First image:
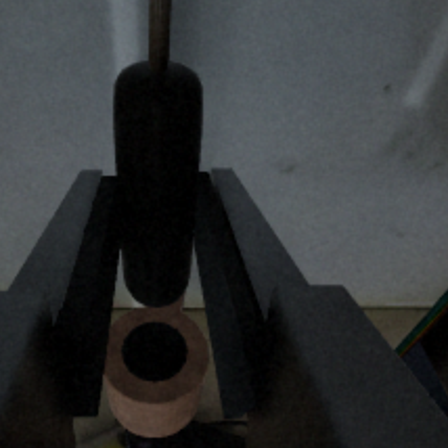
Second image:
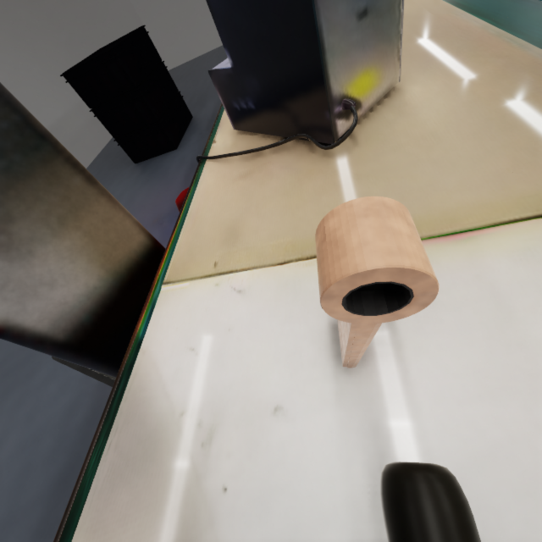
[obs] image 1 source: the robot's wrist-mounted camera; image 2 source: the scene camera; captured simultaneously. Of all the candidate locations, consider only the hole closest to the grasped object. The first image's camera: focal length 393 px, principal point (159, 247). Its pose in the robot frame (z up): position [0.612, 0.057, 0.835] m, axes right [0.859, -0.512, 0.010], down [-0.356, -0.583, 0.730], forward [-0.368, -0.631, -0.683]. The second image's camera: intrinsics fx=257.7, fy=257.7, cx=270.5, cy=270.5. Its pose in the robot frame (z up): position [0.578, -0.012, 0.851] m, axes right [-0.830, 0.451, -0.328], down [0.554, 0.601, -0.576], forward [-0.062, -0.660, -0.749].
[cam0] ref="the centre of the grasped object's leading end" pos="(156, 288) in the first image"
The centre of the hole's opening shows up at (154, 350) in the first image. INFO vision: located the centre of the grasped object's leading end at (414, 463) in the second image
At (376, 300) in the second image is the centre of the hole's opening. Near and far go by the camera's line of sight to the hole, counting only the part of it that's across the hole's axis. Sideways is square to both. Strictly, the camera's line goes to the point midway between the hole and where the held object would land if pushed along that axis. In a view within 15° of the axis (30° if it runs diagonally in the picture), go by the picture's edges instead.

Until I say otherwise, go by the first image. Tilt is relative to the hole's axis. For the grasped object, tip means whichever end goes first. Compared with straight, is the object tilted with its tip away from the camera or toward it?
It's tilted with its tip away from the camera.
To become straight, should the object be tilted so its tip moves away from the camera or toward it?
It should be tilted so its tip moves toward the camera.
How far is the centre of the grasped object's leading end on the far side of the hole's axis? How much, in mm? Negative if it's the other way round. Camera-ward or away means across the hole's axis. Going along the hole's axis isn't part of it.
-6.7
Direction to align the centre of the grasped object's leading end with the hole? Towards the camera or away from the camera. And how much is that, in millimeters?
away, 6.7 mm
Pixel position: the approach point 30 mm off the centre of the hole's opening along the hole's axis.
(155, 297)
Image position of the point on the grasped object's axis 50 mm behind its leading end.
(158, 94)
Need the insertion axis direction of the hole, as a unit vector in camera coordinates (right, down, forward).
[-0.01, 0.68, 0.73]
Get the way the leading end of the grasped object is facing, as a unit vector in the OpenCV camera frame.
[-0.01, 0.66, 0.75]
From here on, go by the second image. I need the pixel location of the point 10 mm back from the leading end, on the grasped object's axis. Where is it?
(429, 529)
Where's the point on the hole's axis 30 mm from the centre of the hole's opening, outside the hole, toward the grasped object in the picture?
(398, 400)
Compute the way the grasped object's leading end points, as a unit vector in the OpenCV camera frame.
[0.06, -0.78, 0.62]
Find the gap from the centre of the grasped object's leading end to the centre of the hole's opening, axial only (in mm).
43.4 mm
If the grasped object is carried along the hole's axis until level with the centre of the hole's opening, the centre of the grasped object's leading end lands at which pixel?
(374, 290)
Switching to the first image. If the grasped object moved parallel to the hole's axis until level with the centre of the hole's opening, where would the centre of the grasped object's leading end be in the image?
(155, 368)
